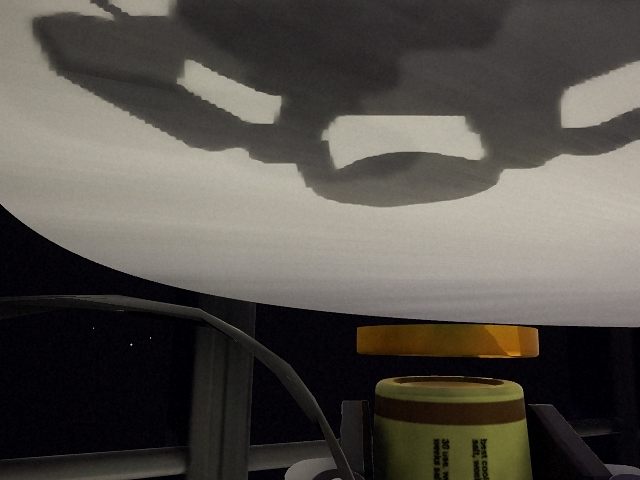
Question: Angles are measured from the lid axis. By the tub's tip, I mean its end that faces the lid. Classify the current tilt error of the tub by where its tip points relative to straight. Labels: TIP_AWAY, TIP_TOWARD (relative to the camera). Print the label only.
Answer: TIP_TOWARD
